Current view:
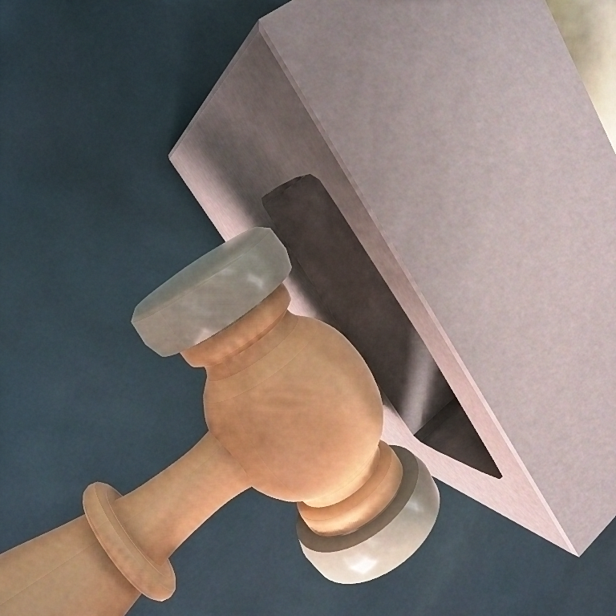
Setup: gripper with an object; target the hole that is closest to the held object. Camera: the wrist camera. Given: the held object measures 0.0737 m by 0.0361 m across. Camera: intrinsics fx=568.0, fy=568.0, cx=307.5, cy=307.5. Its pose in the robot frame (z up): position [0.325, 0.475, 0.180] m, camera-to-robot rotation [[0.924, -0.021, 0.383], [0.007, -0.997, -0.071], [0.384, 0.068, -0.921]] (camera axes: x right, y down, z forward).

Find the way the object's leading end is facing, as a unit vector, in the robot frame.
[0.82, 0.57, 0.01]

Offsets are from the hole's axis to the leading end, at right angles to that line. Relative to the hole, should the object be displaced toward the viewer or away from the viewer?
Toward the viewer

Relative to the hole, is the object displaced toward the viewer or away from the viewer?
Away from the viewer

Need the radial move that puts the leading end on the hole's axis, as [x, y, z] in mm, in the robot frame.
[-1.8, 2.5, 4.4]

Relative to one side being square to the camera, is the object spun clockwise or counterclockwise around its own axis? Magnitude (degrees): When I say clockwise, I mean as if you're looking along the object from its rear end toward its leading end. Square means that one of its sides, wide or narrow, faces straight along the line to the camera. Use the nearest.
22 degrees clockwise

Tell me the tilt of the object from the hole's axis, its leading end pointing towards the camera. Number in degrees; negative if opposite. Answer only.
0
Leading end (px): (356, 355)
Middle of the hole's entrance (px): (375, 332)
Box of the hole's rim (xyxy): [255, 167, 512, 487]
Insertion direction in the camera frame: [0.76, -0.59, 0.27]
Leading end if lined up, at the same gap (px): (358, 346)
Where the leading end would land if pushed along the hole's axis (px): (372, 341)
